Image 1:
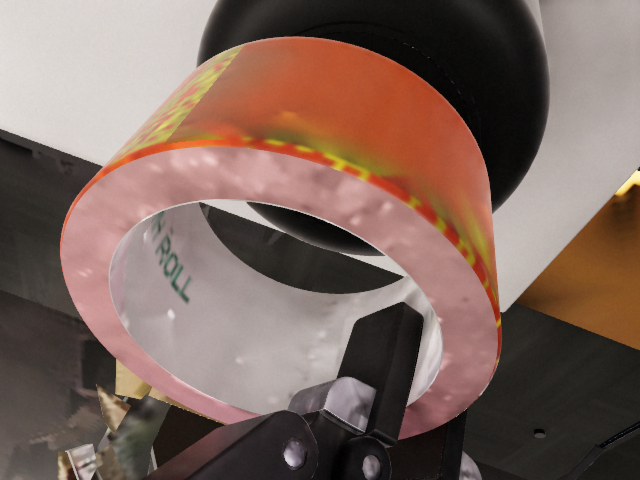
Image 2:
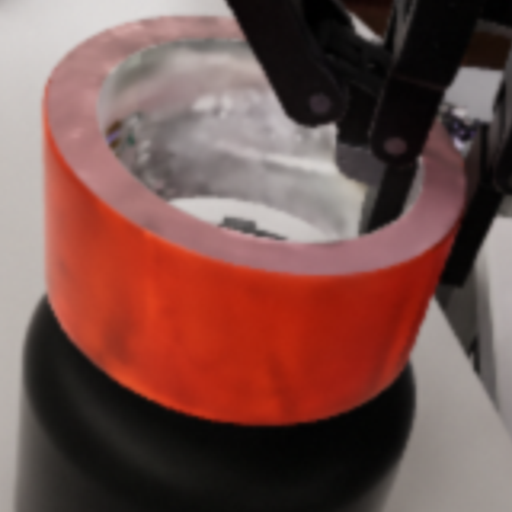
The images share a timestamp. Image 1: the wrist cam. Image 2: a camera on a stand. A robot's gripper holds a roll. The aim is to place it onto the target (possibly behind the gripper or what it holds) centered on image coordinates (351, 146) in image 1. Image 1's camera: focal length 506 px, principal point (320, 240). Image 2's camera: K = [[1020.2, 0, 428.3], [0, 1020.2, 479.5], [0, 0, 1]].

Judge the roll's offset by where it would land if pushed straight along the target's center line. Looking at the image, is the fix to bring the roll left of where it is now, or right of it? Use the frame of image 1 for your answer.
The fix is to bring it right.
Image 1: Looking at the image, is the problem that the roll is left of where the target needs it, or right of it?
It's left of it.
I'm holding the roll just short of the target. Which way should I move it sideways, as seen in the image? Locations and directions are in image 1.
Right.
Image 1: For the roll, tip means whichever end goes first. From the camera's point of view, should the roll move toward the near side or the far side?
Toward the near side.
